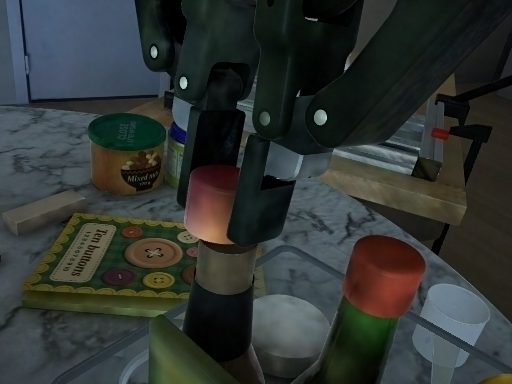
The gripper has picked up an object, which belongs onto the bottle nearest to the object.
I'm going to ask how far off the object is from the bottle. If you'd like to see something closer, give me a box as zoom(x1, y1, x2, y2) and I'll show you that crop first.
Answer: zoom(160, 150, 290, 280)
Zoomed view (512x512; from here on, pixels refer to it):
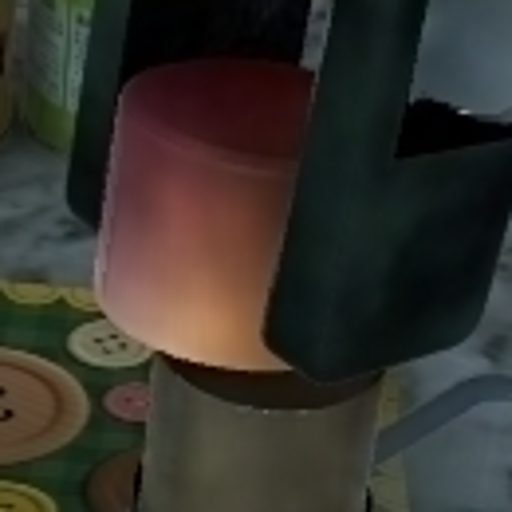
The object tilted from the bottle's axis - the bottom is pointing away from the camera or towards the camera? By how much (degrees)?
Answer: 5° towards
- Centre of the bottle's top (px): [273, 340]
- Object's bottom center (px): [233, 302]
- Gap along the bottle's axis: 3 mm
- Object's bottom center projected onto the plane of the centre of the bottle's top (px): [230, 328]
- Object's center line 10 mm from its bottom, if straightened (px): [244, 206]
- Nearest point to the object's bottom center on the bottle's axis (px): [276, 315]
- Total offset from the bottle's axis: 4 mm
